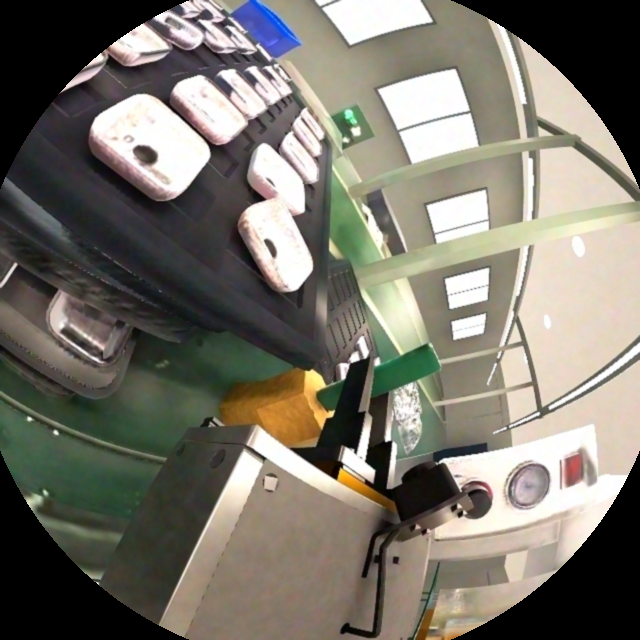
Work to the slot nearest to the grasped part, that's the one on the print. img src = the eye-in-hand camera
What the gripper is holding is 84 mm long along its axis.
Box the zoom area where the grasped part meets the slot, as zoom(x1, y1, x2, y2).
zoom(280, 320, 430, 470)
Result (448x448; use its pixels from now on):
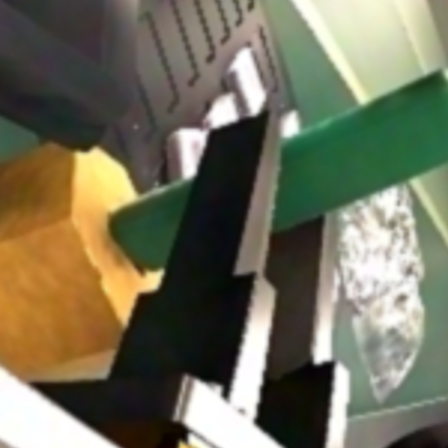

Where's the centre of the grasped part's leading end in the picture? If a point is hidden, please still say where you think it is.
(129, 241)

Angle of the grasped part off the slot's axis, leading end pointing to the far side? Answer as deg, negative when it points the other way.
+14

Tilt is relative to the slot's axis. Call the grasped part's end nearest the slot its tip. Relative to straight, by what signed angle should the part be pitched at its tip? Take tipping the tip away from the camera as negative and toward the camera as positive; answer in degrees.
+14°

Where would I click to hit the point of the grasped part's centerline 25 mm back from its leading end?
(220, 209)

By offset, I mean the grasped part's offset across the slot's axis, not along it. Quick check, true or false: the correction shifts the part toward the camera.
False

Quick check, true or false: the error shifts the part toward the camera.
True

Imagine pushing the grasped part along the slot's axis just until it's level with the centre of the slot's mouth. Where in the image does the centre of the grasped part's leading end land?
(114, 246)

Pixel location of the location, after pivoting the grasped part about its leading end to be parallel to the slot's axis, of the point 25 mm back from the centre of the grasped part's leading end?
(226, 204)

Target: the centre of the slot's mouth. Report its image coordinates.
(127, 244)

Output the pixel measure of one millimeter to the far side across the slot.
1.1

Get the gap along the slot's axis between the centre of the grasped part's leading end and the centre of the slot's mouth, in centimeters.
0.40

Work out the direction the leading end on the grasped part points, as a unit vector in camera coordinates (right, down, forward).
[-0.81, 0.43, 0.40]

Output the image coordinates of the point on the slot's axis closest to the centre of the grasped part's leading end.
(142, 238)
